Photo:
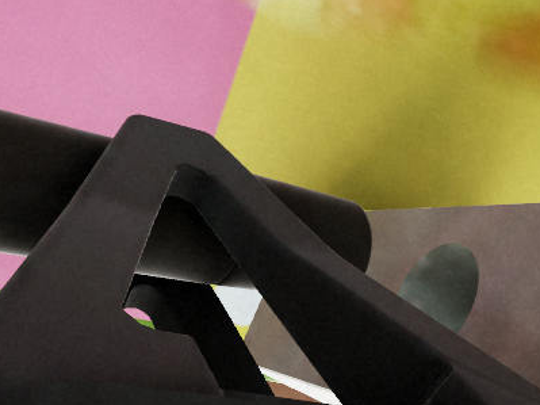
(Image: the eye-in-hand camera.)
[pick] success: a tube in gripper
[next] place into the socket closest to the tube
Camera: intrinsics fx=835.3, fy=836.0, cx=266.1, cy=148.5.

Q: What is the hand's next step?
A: Swing the tube's tail end 15.3° up in the image and 6.4° farther from the camera, pivoting on its leading end. Shift the tube 3.5 mm farther from the camera. Then push it straight in.
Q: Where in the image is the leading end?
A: (343, 250)
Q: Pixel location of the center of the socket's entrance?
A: (432, 299)
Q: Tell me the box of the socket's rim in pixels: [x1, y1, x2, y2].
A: [390, 242, 478, 358]
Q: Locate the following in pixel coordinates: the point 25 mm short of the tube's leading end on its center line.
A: (218, 225)
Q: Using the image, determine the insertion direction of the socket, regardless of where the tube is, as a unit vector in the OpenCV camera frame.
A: [0.81, 0.48, 0.34]
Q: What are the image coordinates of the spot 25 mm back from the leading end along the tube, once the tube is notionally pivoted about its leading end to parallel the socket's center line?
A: (228, 184)
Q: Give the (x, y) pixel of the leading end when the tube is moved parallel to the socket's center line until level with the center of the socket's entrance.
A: (441, 306)
